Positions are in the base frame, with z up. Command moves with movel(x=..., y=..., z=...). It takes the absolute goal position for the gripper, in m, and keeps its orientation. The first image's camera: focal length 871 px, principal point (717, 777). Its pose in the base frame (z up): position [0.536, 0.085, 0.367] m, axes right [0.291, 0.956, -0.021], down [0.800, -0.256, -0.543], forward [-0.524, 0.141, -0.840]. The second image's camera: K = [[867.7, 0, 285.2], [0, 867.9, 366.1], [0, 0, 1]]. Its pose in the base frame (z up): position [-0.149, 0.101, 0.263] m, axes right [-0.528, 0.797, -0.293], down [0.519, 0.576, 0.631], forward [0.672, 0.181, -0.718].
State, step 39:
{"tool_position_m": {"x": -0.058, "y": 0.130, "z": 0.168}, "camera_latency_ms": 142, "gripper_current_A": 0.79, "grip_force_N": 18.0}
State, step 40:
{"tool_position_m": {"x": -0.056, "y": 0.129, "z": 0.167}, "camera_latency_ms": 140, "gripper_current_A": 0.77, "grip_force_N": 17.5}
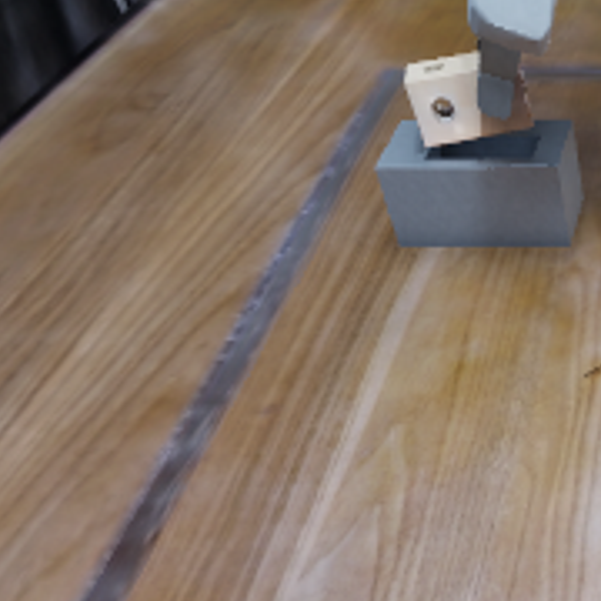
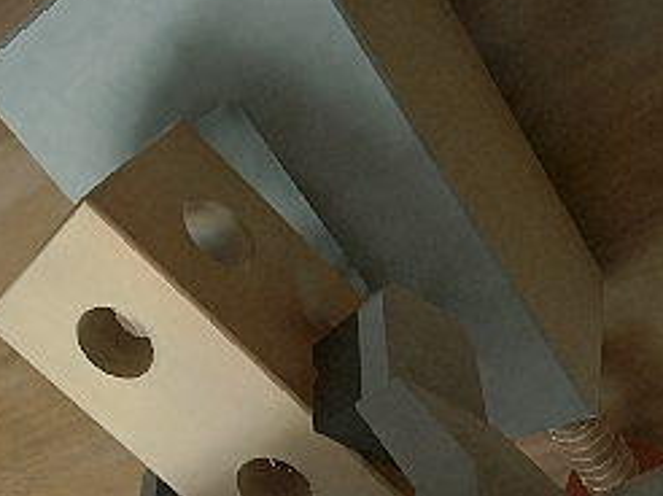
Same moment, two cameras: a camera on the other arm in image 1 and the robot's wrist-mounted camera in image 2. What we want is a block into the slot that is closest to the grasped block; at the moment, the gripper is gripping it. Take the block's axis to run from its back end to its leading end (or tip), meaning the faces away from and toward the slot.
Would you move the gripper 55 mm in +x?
movel(x=-0.001, y=0.129, z=0.167)
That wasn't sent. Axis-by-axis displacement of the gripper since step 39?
{"x": 0.002, "y": -0.001, "z": -0.001}
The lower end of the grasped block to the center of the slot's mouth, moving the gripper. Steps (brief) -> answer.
Now at {"x": -0.056, "y": 0.129, "z": 0.167}
Move by {"x": 0.002, "y": 0.000, "z": -0.008}
x: -0.056 + 0.002 = -0.054
y: 0.129 + 0.000 = 0.129
z: 0.167 - 0.008 = 0.159
Answer: movel(x=-0.054, y=0.129, z=0.159)
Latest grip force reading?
17.5 N
